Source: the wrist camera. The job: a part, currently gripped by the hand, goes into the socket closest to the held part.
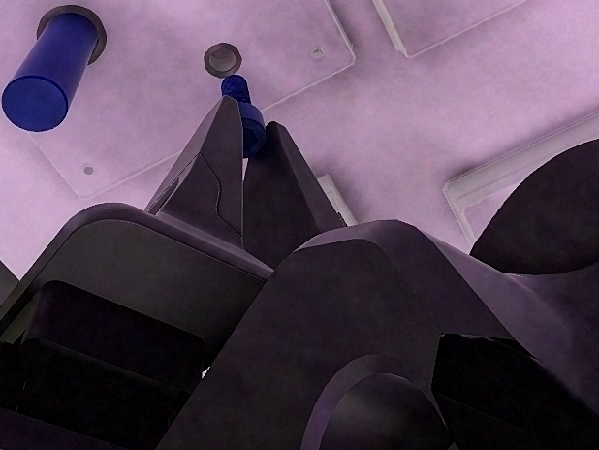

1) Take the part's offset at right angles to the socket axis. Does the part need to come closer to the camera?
Yes.
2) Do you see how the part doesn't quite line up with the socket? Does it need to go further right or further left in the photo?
It needs to go further left.
